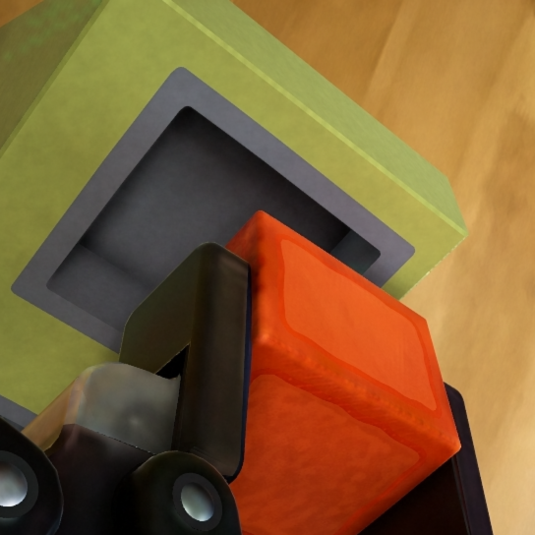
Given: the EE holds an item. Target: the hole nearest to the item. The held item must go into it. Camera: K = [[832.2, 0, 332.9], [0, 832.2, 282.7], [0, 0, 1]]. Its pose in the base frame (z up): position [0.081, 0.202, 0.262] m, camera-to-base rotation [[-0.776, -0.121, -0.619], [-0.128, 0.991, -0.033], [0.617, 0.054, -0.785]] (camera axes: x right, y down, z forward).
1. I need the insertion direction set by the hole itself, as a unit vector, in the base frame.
[-0.42, -0.55, -0.72]
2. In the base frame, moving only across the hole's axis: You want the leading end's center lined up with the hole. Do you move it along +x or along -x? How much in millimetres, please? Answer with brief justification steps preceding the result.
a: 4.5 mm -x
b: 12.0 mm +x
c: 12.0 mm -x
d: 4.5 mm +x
Move right ≈ -11.1 mm, along [-0.84, -0.06, 0.54]
Move farther from the camera ≈ -7.8 mm, along [-0.34, 0.83, -0.44]
x: -11.1 × -0.84 + -7.8 × -0.34 = 12.0 mm
Answer: b
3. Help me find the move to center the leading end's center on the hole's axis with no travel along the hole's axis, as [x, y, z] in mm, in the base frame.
[12.0, -5.8, -2.5]
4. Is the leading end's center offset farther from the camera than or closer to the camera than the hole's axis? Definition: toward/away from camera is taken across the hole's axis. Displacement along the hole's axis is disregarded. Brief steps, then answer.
Leading end at [276, 336], hole at [214, 268]
Gap along the axis ≈ 7.7 mm
Pushed straight in, it lands at [276, 310]
Its miss has a component of 37.7 px farther from the camera
Scale that way ≈ 4.85 px/mm
Offset = 37.7 / 4.85 = 7.8 mm
Answer: Farther
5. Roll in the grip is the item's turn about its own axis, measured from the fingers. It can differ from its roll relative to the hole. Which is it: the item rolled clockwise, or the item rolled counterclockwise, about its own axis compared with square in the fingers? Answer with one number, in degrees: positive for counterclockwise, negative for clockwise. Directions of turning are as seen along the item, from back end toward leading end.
2
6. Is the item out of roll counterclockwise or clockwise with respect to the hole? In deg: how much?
0 degrees
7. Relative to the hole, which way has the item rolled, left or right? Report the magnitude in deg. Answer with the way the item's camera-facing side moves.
0 degrees
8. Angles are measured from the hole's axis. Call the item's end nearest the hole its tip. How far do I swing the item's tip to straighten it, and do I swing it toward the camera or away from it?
6°, away from the camera
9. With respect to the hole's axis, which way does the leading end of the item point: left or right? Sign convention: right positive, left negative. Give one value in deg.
-4
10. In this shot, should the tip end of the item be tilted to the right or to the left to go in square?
It should be tilted to the right.
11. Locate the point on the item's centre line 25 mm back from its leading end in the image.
[285, 453]
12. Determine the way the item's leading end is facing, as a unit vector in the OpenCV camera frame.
[-0.11, -0.63, 0.77]
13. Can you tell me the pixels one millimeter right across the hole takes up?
6.0
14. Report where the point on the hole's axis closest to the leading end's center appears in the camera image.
[211, 293]
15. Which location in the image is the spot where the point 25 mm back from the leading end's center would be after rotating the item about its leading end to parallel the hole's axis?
[274, 440]
